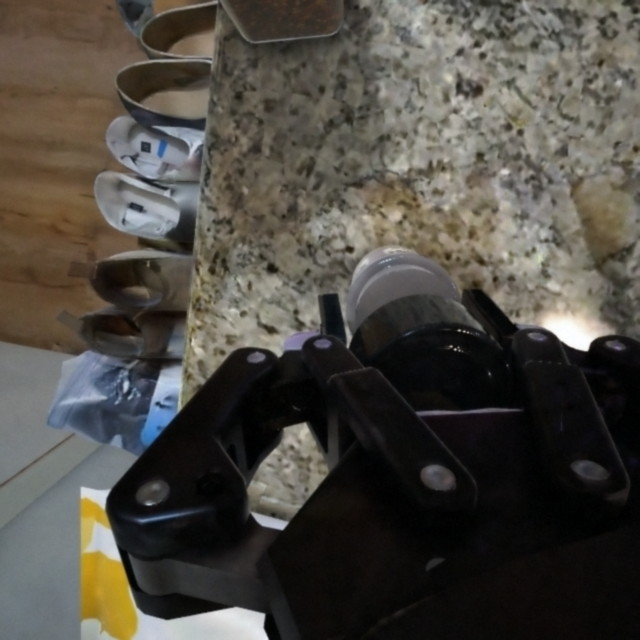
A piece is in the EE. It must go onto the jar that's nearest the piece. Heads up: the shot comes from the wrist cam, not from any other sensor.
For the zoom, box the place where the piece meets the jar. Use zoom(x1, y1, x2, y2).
zoom(250, 190, 550, 490)
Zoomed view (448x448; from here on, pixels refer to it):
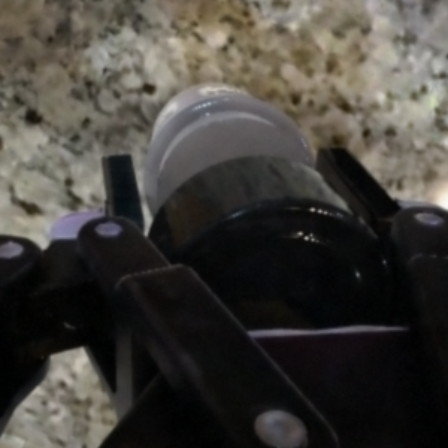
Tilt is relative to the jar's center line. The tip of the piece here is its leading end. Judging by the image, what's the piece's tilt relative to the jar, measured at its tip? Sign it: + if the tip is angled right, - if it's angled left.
-8°
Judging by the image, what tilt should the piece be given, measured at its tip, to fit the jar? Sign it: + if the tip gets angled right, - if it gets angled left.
8°
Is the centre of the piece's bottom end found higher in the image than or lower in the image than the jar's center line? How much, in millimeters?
7.3 mm lower
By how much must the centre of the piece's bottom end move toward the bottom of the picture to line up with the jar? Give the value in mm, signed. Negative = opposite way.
-7.3
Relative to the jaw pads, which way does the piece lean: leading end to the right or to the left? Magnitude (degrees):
1° left
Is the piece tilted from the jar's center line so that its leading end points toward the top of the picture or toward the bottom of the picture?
Up
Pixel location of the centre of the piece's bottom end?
[248, 253]
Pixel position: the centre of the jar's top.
[235, 196]
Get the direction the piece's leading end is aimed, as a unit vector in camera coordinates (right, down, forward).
[-0.05, -0.41, 0.91]
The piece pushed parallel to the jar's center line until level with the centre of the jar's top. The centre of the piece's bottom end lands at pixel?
[237, 225]
